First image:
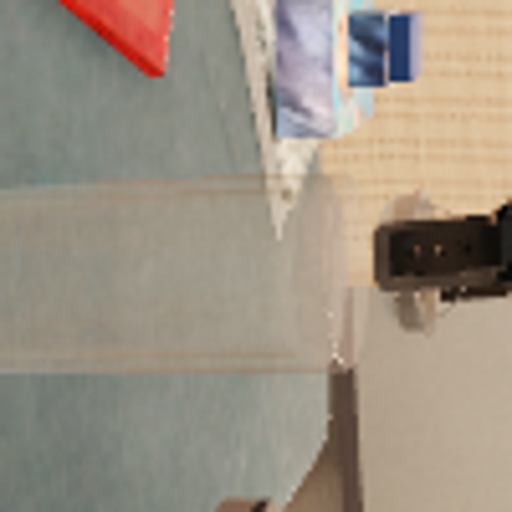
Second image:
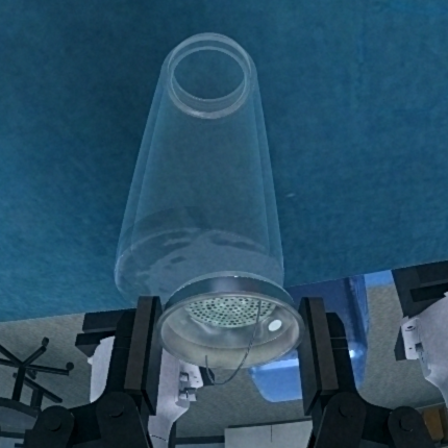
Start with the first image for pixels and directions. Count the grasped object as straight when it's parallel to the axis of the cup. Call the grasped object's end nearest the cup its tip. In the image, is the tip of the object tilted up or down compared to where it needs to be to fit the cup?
down
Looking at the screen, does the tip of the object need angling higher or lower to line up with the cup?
Higher
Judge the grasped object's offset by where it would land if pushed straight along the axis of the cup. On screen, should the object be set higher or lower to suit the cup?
lower
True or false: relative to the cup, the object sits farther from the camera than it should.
True
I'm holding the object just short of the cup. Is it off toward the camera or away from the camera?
It's off away from the camera.
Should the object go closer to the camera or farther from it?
Closer
